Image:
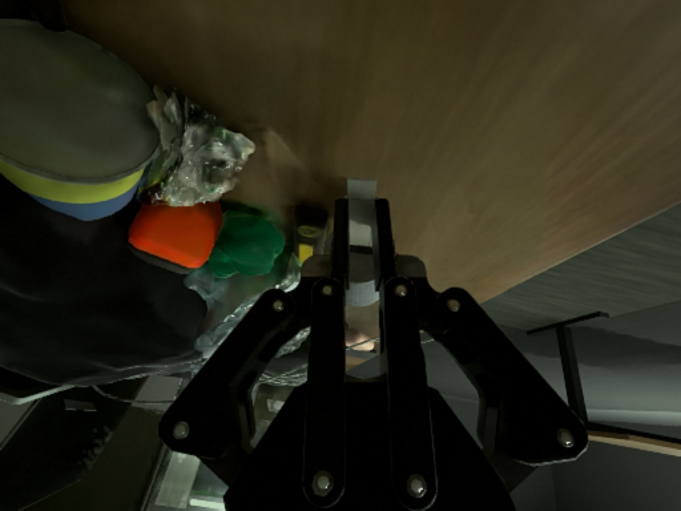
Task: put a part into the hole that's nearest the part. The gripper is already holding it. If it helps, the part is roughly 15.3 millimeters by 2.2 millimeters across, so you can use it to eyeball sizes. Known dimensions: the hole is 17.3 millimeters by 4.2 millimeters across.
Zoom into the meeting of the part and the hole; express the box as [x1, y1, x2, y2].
[300, 150, 440, 290]
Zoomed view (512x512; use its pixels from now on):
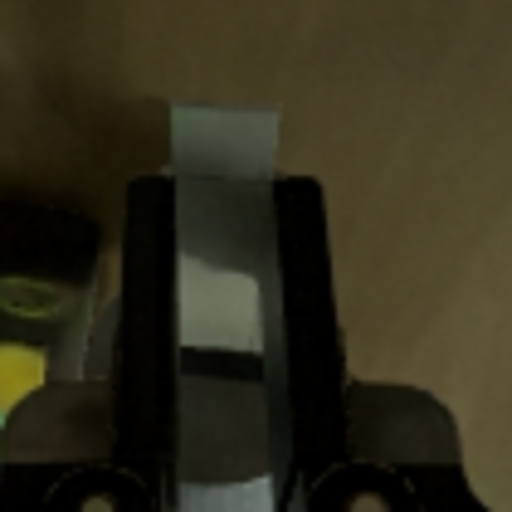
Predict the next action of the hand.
Roll the part 3 degrees clockwise, as seen from its rear end. Shift the part 1.9 mm nearer to the camera. Then slide it straight in.
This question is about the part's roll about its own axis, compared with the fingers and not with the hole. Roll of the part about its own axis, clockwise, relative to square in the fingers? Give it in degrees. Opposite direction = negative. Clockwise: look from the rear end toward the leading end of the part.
4
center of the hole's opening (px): (214,365)
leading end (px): (213,343)
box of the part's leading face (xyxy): [163, 334, 262, 352]
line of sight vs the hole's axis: 29 degrees
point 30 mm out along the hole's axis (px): (217,258)
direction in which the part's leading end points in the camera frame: [0.03, 0.44, 0.90]
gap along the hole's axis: 3.7 mm
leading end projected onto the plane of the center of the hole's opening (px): (213,355)
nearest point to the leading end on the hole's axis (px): (214,354)
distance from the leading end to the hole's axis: 1.9 mm
